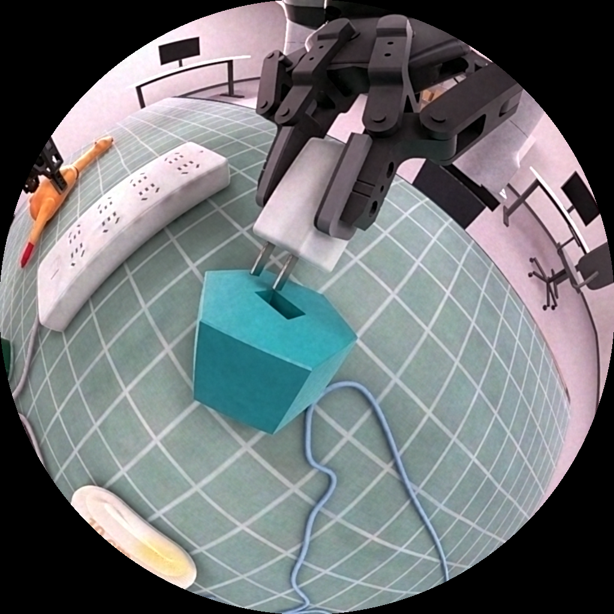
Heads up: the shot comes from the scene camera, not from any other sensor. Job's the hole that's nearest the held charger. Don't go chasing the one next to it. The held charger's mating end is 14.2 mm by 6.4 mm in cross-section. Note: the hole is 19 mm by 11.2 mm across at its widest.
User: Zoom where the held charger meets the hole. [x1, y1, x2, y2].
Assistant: [130, 140, 360, 370]
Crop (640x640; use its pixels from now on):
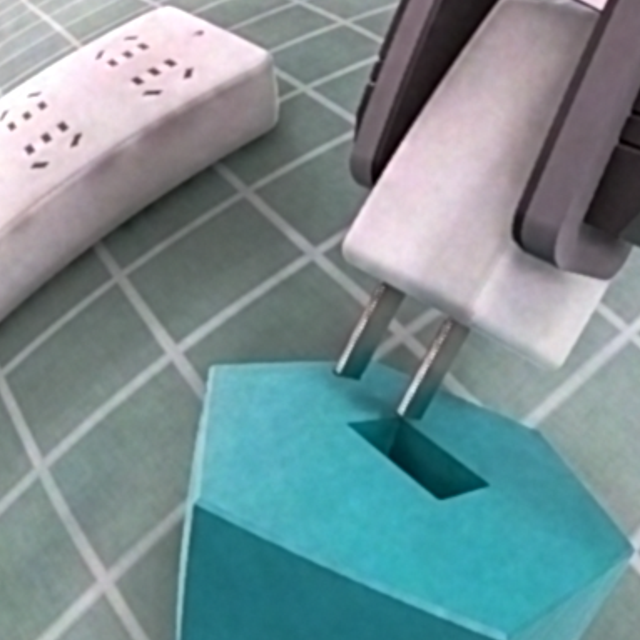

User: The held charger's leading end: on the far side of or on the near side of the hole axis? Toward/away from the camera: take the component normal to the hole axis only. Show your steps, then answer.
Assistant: Leading end at (375, 396), hole at (417, 454)
Gap along the axis ≈ 2.1 mm
Pushed straight in, it lands at (371, 409)
Its miss has a component of 26.5 px to the far side
Scale that way ≈ 2.91 px/mm
Offset = 26.5 / 2.91 = 9.1 mm
=> Far side

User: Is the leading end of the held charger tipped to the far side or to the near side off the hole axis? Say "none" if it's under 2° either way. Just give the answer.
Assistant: Near side

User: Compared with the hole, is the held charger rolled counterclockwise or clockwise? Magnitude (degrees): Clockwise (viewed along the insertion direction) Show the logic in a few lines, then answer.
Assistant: Across its leading end, its midline runs from (342, 374) to (411, 420)
Matched to the hole, that would run from (346, 375) to (407, 419)
So it's rolled about 8° counterclockwise
=> 8° counterclockwise

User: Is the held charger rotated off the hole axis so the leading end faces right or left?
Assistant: Left

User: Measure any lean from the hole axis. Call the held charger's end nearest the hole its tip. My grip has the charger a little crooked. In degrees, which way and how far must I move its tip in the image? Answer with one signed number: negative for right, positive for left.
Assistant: -8°

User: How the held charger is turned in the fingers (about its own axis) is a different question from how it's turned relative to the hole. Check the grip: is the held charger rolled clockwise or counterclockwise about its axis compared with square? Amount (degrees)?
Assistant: 7° counterclockwise

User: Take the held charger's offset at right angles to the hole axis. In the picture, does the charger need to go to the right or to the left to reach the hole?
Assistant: It needs to go to the right.

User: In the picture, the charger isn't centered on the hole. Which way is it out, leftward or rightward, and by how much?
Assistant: Leftward, 8.4 mm
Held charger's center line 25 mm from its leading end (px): (457, 248)
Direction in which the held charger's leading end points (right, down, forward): [-0.49, 0.85, 0.18]
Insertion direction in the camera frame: [-0.38, 0.83, 0.41]
